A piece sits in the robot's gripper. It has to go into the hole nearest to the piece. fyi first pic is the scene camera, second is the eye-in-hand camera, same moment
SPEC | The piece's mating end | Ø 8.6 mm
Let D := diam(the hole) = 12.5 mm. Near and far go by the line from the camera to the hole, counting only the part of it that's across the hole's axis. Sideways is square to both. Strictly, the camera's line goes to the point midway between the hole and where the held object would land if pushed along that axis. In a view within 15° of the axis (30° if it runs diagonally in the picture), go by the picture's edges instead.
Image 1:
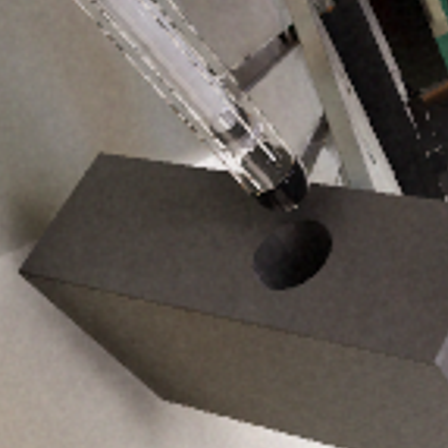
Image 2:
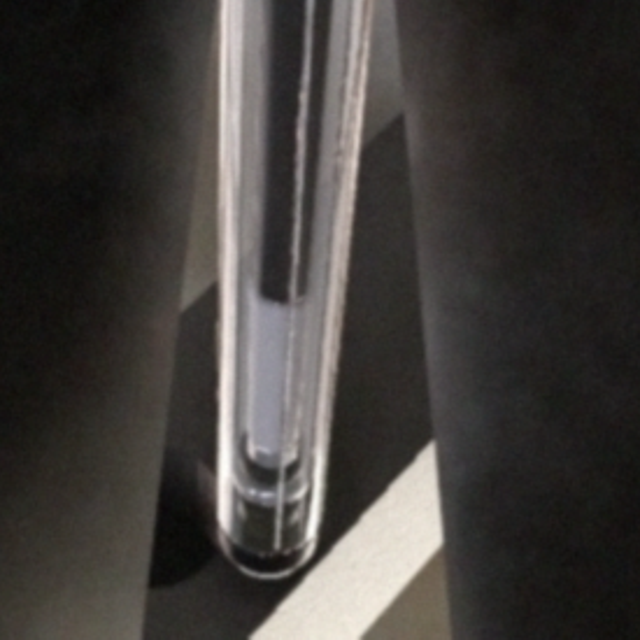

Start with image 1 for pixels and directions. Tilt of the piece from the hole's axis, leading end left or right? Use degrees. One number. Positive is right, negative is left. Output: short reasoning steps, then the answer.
Leading end at (288, 192)
30 mm back along its center line: (145, 25)
If it were straight, that would be at (164, 12)
The difference has a component of 22.8 px left
At about 8.42 px/mm, that's 22.8 / 8.42 = 2.7 mm
Its back end leans asin(2.7 / 30) = 5° that way, so its leading end points right
Answer: 5
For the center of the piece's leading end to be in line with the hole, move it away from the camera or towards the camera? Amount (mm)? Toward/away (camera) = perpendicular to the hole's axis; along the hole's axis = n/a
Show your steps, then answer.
Image 1: leading end at (288, 192), hole at (291, 254)
Image 2: leading end at (268, 537), hole at (152, 515)
Let g be the gap along the axis, d the offset away from image 1's camera, and s the offset to the right in image 1
s ≈ 4.7 mm
In image 1 it looks 7.0 mm out along the axis: 0.77 g + 0.64 d - 0.01 s = 7.0
In image 2 it looks 9.6 mm across the axis (right is positive): 0.99 d + 0.15 s = 9.6
Solving: g = 1.7 mm, d = 9.0 mm
Answer: towards, 9.0 mm
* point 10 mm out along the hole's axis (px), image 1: (255, 204)
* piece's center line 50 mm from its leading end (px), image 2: (289, 149)
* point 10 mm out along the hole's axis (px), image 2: (150, 464)
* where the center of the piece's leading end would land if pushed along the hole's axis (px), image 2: (267, 545)
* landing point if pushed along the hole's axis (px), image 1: (294, 201)
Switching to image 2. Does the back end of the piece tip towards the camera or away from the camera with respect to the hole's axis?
away
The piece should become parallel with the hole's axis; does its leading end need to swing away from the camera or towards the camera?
away
